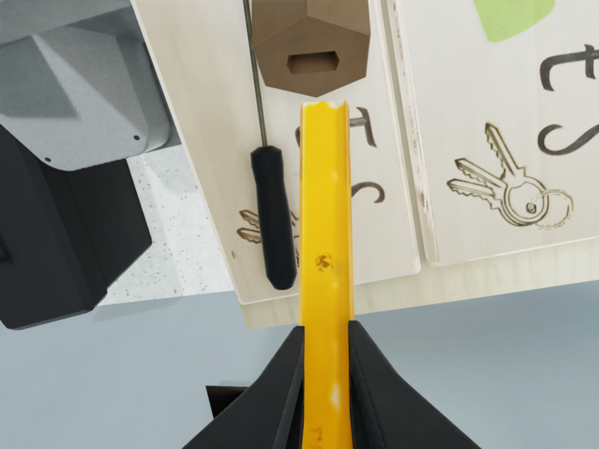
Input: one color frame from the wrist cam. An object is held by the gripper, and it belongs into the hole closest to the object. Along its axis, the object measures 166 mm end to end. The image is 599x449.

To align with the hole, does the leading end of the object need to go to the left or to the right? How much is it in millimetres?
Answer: left, 3.5 mm
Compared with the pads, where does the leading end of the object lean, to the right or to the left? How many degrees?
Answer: 0°
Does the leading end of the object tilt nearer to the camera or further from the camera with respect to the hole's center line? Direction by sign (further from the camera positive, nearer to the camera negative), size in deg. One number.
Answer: -1
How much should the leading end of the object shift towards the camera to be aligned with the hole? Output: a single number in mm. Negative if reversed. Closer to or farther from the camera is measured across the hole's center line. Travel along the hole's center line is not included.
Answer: -10.6
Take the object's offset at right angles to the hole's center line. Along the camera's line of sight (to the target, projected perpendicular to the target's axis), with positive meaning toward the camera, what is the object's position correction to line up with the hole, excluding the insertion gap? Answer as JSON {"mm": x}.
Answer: {"mm": -10.6}
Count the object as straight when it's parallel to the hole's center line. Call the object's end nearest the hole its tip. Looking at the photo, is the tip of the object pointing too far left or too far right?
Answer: It's pointing too far right.
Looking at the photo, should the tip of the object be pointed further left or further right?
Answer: It should be pointed further left.
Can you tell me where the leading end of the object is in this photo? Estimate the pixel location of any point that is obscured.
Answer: (324, 107)
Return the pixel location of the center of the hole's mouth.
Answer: (312, 63)
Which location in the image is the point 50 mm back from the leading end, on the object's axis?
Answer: (325, 250)
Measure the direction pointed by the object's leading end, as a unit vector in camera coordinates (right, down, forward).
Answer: [0.01, -0.98, 0.21]
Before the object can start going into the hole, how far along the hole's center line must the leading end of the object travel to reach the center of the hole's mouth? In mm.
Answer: 25.6 mm
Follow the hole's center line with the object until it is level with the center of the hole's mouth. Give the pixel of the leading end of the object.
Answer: (321, 43)
